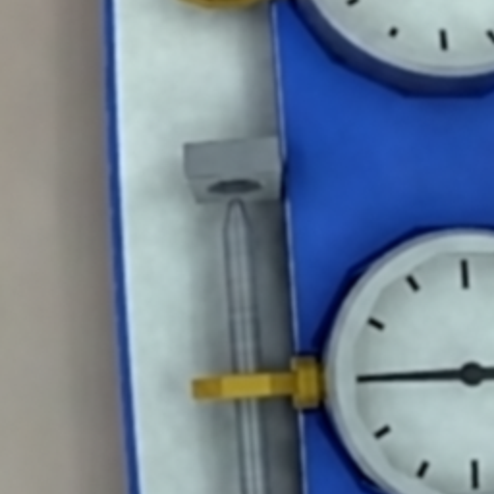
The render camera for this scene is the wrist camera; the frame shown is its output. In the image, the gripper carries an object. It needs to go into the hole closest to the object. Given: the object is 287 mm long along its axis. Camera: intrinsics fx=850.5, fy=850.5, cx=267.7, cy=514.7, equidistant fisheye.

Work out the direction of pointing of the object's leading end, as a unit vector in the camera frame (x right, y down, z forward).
[-0.07, -0.99, -0.16]

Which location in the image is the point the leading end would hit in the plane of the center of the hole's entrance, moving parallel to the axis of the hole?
(234, 182)

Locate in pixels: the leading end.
(235, 199)

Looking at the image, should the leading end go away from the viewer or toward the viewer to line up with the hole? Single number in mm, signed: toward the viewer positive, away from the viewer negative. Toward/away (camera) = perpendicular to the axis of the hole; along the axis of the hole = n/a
-2.6

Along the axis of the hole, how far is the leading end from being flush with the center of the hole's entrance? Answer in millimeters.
2.8 mm

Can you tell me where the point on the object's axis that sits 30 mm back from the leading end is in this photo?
(248, 383)

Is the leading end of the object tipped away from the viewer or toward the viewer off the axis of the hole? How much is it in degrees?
away, 1°

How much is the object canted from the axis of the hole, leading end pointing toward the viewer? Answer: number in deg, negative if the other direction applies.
-1

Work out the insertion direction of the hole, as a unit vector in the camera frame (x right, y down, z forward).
[-0.06, -0.98, -0.17]
